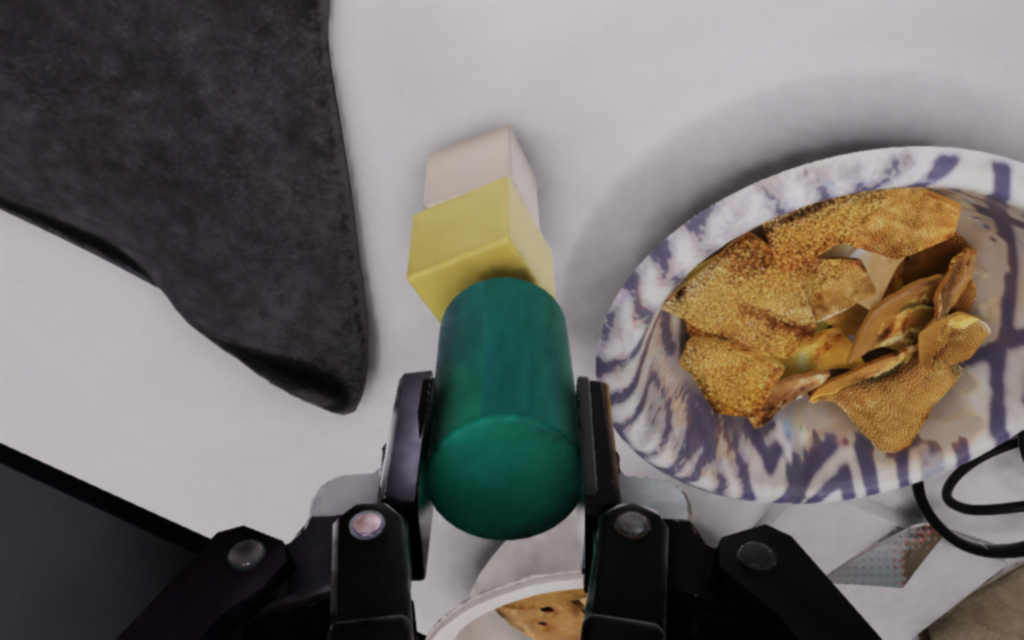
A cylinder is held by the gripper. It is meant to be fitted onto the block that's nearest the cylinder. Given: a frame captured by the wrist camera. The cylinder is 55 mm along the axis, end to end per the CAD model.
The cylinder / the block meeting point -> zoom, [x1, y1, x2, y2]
[240, 100, 780, 640]
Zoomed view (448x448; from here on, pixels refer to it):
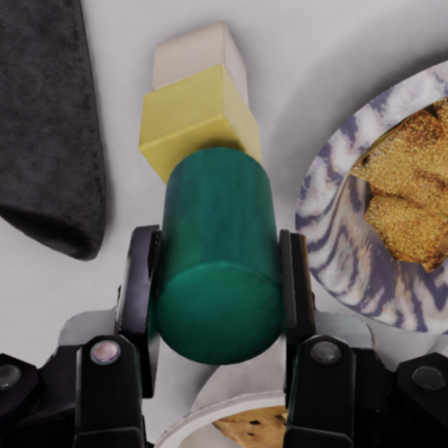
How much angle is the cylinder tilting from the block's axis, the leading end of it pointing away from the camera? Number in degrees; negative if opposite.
14
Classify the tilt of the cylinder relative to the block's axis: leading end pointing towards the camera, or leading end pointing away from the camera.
away
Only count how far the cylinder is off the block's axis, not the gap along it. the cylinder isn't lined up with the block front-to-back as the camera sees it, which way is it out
forward, toward the camera
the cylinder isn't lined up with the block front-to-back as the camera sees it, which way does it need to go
back, away from the camera
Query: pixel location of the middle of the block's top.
(201, 164)
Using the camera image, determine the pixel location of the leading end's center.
(218, 192)
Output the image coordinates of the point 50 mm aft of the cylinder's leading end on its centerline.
(217, 298)
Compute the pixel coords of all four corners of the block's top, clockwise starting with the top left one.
(136, 147), (223, 114), (264, 181), (181, 209)
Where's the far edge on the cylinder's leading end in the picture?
(216, 237)
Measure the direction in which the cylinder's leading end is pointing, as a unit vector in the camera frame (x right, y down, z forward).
[0.00, -0.49, 0.87]
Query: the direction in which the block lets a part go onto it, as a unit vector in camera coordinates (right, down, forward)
[0.01, -0.68, 0.73]
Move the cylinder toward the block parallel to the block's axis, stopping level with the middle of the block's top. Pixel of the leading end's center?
(219, 154)
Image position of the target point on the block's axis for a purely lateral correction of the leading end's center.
(199, 203)
